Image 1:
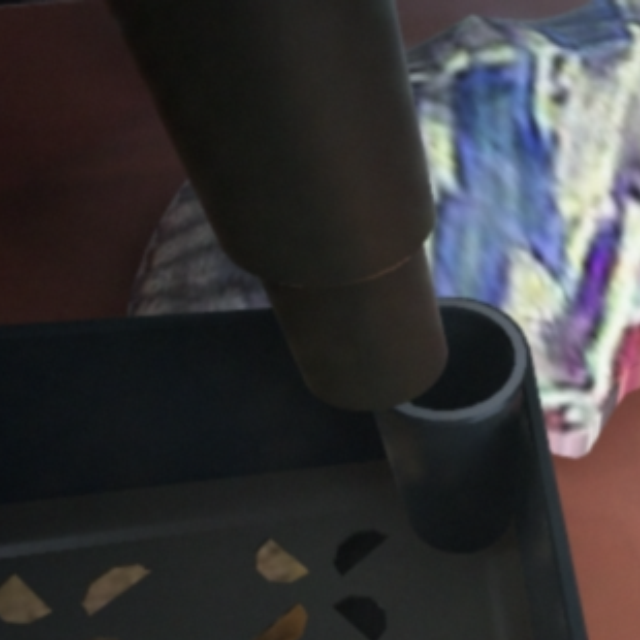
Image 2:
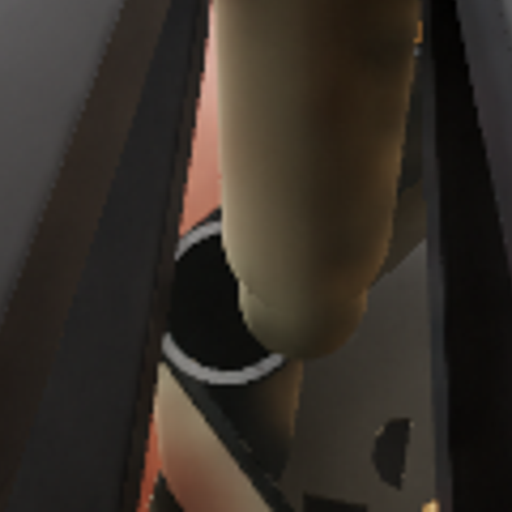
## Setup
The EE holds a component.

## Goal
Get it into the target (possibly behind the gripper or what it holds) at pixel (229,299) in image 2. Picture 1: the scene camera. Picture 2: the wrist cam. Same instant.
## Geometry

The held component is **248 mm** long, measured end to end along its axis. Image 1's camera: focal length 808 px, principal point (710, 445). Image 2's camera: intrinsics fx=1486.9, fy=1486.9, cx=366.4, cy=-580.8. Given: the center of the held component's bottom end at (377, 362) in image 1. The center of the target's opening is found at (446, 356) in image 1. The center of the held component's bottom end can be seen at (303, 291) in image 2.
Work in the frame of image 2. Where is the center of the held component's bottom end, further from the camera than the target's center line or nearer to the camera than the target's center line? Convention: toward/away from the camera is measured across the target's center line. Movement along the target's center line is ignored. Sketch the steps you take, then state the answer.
Image 2: lower end at (303, 291), target at (229, 299)
Image 1: lower end at (377, 362), target at (446, 356)
Let g be the gap along the axis, d the offset away from image 2's camera, and s the offset to the right in image 2
s ≈ 7.9 mm
In image 2 it looks 0.6 mm out along the axis: 0.44 g + 0.9 d - 0.04 s = 0.6
In image 1 it looks 0.0 mm out along the axis: 0.63 g - 0.52 d - 0.58 s = 0.0
Solving: g = 5.8 mm, d = -1.8 mm
So: nearer

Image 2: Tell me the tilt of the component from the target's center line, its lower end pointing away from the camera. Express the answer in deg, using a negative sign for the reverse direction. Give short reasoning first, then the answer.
If it were straight, the component would be seen about 26° from end-on
It's seen about 20° from end-on
Its rear end leans 26 - 20 = 6° nearer to the camera, so its lower end points further from the camera
So: +6

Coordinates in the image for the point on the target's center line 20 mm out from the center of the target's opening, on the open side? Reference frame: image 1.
(429, 216)

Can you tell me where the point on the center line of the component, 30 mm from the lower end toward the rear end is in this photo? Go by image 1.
(281, 68)

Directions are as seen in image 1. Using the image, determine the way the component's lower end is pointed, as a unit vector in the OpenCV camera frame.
[-0.10, 0.60, 0.79]

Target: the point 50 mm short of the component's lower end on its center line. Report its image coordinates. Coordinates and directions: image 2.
(314, 59)

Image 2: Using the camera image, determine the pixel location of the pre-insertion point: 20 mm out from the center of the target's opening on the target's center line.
(232, 199)

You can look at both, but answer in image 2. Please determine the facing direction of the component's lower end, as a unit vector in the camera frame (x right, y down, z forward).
[-0.05, 0.77, 0.64]

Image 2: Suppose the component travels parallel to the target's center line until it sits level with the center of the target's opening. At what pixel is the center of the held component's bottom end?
(301, 318)

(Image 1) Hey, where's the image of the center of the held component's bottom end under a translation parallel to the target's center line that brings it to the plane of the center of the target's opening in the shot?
(385, 396)
